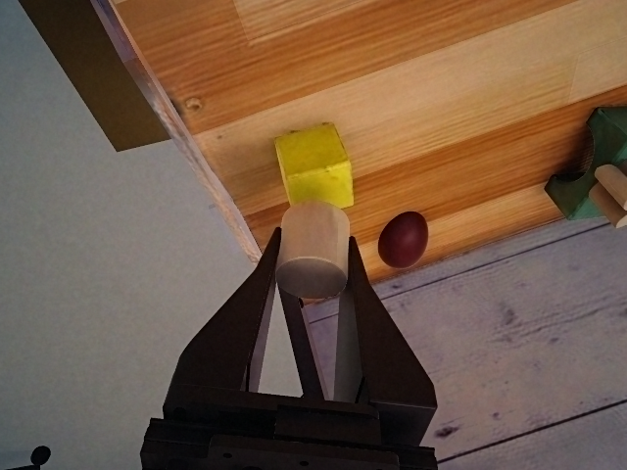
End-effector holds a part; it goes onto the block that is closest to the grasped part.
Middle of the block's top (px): (322, 193)
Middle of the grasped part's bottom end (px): (315, 222)
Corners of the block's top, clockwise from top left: (285, 180), (350, 162), (354, 205), (295, 221)
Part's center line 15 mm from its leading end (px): (313, 250)
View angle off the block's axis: 47 degrees
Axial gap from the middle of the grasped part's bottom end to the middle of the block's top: 16.4 mm
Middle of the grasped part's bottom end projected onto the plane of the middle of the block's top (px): (307, 196)

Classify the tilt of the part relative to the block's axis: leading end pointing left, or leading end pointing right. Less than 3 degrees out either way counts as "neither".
Right

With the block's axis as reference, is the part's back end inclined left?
Yes

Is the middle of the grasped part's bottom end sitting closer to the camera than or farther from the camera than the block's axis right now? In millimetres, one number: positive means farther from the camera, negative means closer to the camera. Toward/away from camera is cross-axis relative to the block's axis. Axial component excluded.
-1.7
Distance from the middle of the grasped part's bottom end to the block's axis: 6.9 mm
